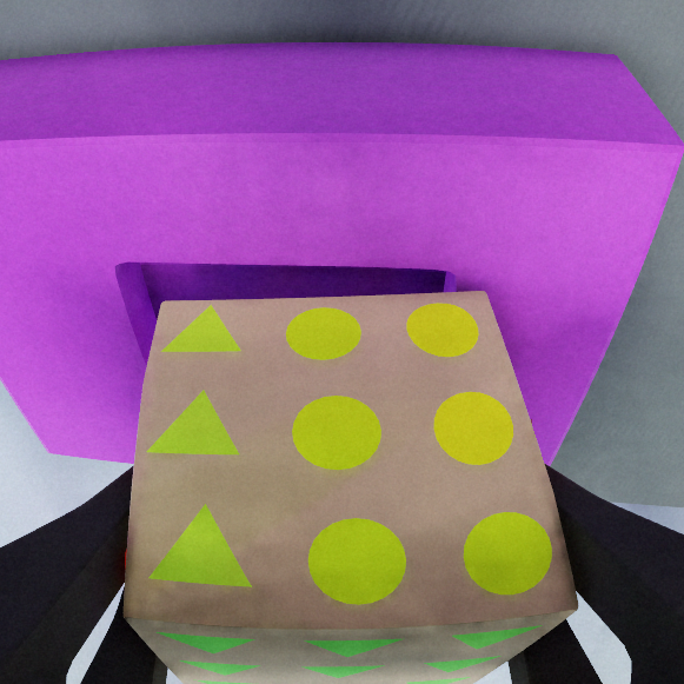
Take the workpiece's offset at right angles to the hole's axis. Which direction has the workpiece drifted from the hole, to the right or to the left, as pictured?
It has drifted to the right.
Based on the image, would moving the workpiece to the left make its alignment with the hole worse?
No
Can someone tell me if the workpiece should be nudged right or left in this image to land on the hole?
It should be nudged left.
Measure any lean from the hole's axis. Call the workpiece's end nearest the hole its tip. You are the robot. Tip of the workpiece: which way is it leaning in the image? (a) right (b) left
b
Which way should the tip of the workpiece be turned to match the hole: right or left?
Right
